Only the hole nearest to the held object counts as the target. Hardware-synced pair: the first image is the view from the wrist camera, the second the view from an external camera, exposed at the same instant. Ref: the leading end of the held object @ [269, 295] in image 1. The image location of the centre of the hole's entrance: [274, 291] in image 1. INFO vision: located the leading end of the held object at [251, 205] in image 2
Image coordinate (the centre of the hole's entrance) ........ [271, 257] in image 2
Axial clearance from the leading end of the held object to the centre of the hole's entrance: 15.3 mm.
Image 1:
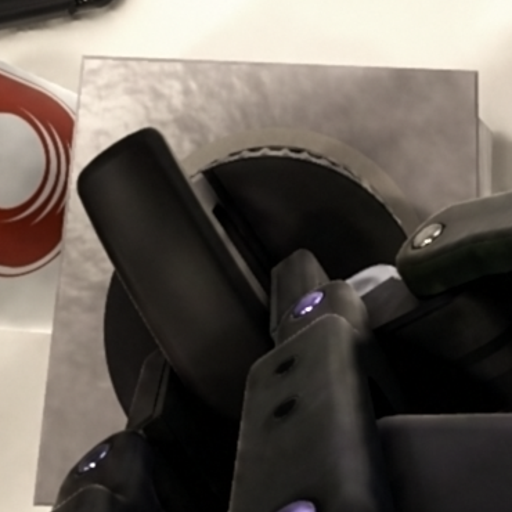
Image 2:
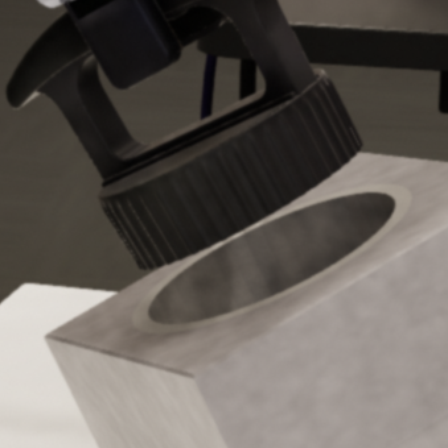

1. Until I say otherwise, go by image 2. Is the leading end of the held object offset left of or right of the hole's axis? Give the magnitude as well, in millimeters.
1.1 mm right

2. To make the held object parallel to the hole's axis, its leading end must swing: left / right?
Left

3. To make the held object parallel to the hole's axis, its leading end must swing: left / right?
Left

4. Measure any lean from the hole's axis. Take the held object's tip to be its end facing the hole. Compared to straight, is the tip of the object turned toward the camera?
Yes

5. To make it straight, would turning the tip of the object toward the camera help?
No
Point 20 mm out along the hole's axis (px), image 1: [272, 302]
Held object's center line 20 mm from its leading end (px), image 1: [268, 319]
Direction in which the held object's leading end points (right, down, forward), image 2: [0.49, 0.86, 0.15]
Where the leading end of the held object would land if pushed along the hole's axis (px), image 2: [275, 256]
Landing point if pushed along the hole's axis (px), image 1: [271, 287]

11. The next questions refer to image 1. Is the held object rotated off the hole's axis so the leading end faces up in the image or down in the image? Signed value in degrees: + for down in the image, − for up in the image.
-7.1

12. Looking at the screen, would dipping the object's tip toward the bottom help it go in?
Yes

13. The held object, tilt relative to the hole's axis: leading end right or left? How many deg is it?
1.6° left

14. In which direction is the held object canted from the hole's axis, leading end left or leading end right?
Left
